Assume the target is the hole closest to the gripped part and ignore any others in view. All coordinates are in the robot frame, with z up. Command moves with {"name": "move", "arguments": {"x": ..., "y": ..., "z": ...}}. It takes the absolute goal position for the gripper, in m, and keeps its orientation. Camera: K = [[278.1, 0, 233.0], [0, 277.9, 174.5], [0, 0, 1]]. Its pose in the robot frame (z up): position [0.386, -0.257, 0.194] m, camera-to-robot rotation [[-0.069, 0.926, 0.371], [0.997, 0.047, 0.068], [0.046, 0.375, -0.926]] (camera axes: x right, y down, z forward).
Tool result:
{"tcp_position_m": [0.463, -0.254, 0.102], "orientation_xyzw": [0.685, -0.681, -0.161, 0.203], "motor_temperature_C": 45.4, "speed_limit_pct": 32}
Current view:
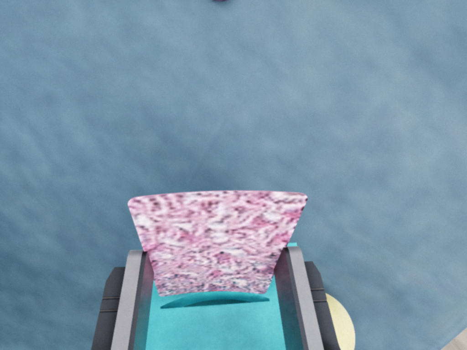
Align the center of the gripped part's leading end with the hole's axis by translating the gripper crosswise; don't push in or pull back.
{"name": "move", "arguments": {"x": 0.463, "y": -0.254, "z": 0.102}}
